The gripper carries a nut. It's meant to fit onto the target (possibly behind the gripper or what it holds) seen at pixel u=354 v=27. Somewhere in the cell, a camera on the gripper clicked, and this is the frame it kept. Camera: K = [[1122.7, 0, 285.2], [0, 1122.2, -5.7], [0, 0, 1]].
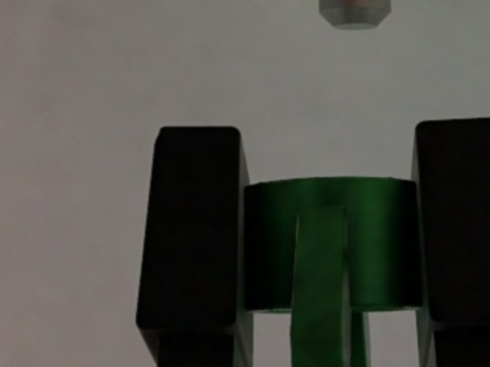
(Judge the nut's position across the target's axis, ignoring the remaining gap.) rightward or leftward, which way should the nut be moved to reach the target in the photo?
rightward
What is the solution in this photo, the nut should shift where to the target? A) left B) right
B
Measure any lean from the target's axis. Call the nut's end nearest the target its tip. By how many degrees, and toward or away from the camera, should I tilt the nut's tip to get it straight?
5 degrees, toward the camera.
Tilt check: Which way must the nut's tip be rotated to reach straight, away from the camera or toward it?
The tip must be rotated 5° toward the camera.
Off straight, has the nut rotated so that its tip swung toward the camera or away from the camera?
Away from the camera
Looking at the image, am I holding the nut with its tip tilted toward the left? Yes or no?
Yes
